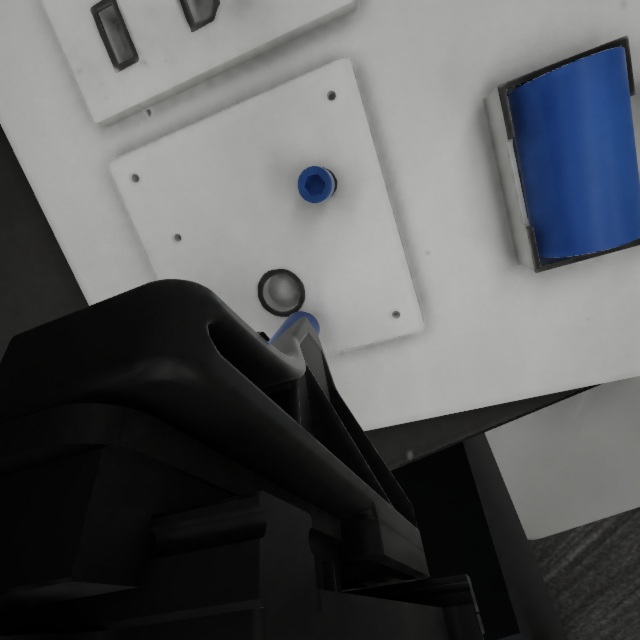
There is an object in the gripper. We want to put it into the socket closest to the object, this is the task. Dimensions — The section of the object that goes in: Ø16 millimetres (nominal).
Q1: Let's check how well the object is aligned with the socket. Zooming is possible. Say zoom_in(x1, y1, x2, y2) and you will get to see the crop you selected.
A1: zoom_in(230, 210, 420, 400)
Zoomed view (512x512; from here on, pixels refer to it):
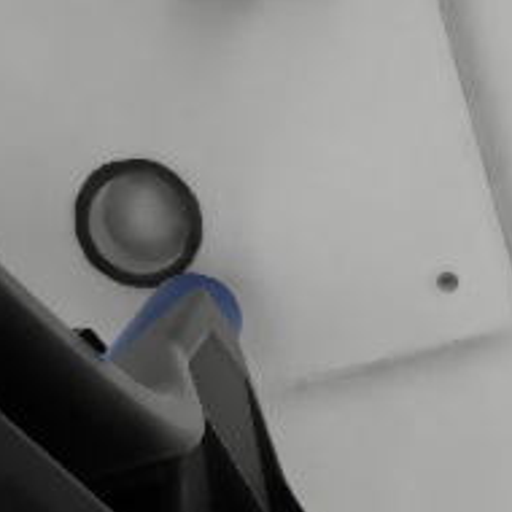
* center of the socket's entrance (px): [138, 224]
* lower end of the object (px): [194, 319]
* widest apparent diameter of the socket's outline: 104 px
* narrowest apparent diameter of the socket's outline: 96 px
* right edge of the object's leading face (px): [242, 321]
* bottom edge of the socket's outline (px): [139, 274]
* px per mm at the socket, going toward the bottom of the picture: 5.9
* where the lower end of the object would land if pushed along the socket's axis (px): [200, 309]
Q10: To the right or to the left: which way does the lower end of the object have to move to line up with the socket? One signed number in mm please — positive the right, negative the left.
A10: -10
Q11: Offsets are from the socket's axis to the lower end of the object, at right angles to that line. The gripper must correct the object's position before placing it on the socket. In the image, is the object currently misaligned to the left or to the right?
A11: To the right
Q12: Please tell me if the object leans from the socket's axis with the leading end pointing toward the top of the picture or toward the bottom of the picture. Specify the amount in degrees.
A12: down, 1 degree
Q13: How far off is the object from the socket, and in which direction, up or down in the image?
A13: 14 mm down
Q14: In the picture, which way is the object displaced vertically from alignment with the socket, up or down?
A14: Down
